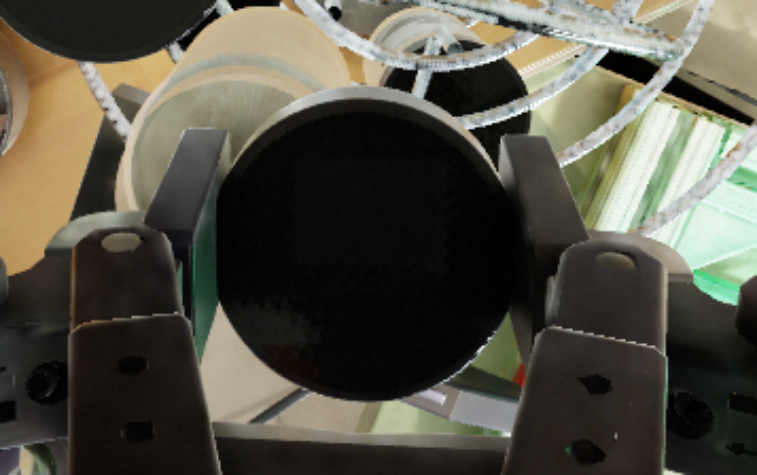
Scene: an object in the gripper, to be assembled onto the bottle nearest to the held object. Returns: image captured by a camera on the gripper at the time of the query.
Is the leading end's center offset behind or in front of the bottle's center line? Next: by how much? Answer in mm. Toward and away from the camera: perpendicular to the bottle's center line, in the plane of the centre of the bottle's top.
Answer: behind, 0.4 mm
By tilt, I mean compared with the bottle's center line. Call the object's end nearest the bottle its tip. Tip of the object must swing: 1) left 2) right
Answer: 1
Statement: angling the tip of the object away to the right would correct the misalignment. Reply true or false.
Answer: false
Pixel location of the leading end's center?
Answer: [362, 228]
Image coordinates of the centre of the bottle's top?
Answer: [241, 176]
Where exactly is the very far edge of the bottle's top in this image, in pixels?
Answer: [236, 278]
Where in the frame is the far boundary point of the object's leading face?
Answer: [355, 368]
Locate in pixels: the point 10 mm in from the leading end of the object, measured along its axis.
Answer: [361, 248]
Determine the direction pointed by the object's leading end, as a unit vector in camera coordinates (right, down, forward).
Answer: [0.10, -0.07, 0.99]
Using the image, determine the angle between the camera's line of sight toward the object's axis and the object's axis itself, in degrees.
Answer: 17°
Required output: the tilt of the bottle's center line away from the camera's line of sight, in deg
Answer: 17°
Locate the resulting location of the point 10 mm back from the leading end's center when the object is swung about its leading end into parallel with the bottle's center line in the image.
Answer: [366, 251]
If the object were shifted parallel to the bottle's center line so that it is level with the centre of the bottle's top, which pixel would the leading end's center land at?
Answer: [356, 184]
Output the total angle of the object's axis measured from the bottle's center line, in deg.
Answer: 4°
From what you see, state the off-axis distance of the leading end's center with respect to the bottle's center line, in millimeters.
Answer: 20.7 mm
